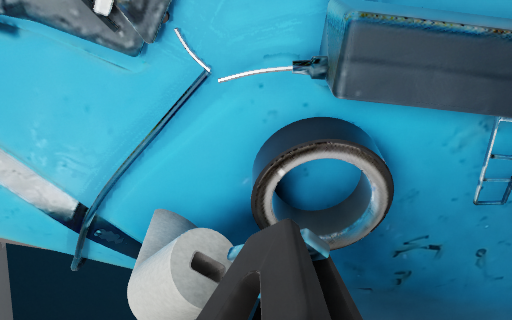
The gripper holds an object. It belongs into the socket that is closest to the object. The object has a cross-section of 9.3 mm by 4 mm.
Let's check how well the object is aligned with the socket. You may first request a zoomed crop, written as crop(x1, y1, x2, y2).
crop(150, 100, 370, 320)
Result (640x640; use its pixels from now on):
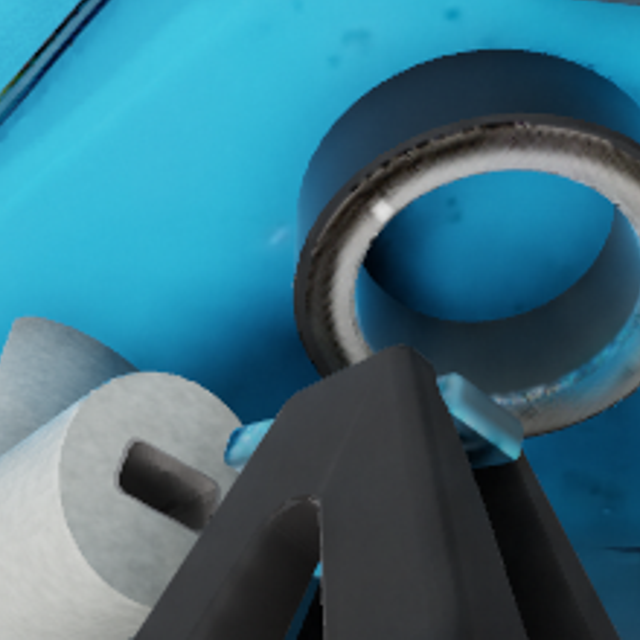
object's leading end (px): (258, 466)
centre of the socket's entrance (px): (168, 486)
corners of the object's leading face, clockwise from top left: (229, 425), (297, 470), (286, 507), (216, 463)
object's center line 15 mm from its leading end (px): (367, 443)
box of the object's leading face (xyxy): [216, 425, 297, 507]
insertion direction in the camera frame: [-0.58, 0.45, 0.68]
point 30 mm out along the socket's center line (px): (339, 392)
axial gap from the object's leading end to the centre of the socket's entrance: 16 mm
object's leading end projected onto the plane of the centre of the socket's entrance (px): (176, 509)
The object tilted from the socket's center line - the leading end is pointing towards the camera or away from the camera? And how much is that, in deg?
1° towards
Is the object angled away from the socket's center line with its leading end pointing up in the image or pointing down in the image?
up
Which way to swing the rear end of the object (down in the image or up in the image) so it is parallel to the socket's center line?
up
